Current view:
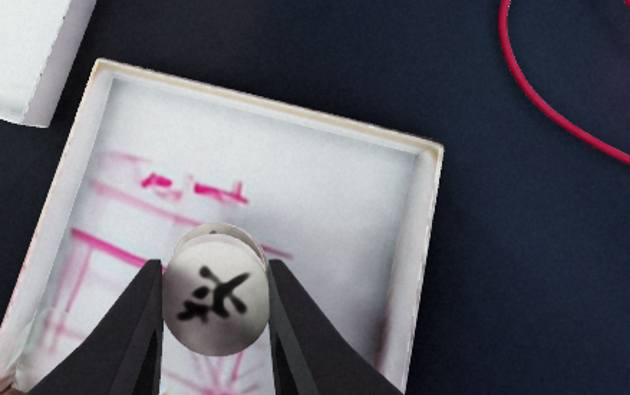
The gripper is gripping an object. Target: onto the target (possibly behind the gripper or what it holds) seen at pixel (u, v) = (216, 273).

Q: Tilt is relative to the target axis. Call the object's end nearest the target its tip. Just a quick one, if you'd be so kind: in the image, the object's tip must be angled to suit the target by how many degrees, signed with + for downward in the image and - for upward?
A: +10°
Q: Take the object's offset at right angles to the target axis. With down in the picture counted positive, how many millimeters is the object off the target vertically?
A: 2 mm
